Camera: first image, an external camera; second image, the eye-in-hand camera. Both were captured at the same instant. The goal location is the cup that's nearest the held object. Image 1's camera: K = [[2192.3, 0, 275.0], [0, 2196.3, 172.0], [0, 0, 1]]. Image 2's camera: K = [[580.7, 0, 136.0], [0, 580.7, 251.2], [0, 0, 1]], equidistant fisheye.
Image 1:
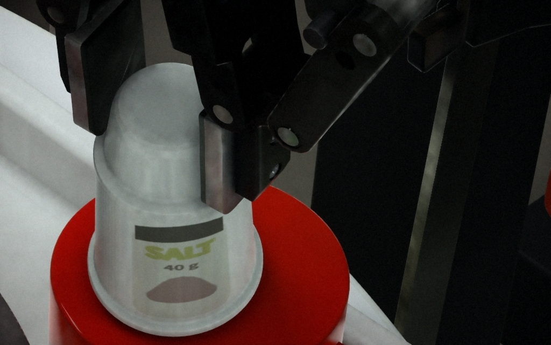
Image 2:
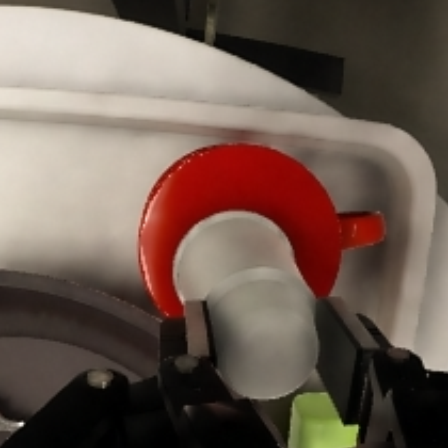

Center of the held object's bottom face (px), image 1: (175, 262)
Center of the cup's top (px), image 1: (200, 269)
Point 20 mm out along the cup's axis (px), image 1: (204, 215)
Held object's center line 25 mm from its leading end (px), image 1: (173, 209)
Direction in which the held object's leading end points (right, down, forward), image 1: [-0.02, 0.57, 0.82]
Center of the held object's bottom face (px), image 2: (234, 269)
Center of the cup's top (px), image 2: (241, 248)
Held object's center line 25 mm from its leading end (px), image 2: (244, 295)
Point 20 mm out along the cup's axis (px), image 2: (245, 253)
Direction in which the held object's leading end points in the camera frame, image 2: [0.01, -0.31, 0.95]
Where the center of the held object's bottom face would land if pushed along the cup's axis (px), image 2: (233, 267)
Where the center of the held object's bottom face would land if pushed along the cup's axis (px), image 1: (174, 279)

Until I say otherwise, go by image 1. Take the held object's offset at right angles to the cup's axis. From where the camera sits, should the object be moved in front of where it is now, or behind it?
behind

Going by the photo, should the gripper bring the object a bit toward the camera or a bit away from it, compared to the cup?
A bit away from the camera, 4.5 mm.

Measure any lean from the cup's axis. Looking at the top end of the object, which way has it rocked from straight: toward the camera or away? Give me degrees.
Toward the camera, 13°

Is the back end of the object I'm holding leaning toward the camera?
Yes.

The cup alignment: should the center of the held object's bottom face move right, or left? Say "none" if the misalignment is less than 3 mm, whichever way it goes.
Right

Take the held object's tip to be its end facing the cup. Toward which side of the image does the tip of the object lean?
Right

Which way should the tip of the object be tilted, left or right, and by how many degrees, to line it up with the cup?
Left, 3 degrees
